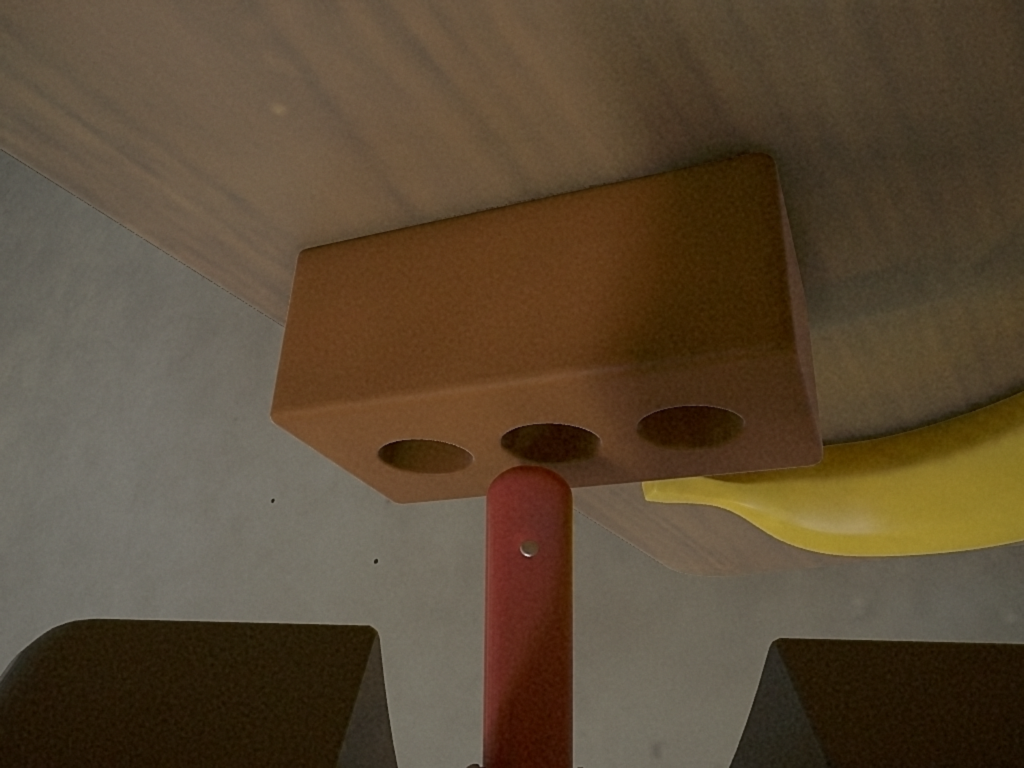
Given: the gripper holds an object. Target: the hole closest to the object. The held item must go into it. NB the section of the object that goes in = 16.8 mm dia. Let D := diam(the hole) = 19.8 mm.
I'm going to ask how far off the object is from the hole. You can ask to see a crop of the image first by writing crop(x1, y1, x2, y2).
crop(190, 208, 750, 768)
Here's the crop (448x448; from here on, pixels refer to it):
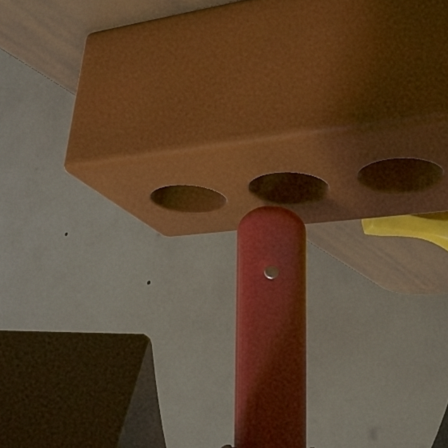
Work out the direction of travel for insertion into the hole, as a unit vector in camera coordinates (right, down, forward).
[0.03, -0.90, 0.44]
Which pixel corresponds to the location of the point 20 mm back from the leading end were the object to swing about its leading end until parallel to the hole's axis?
(270, 291)
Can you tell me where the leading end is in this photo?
(271, 211)
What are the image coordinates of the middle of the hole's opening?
(288, 188)
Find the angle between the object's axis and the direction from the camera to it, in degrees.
64°
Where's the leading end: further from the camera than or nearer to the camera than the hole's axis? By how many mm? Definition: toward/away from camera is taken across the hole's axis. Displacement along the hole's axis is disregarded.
0 mm
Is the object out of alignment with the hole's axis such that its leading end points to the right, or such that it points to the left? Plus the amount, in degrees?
left, 1°
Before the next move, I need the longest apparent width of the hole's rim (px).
80 px
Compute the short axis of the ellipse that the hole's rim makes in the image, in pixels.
30 px
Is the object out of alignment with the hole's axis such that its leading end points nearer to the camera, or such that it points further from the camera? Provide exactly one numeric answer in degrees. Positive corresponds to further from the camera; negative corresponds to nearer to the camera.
5
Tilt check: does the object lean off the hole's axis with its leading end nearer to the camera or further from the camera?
further
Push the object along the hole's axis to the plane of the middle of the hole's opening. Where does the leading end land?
(272, 188)
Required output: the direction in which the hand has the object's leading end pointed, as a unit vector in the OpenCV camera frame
[0.02, -0.86, 0.52]
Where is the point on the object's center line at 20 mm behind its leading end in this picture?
(271, 289)
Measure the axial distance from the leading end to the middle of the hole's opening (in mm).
6 mm
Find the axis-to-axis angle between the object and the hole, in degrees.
5°
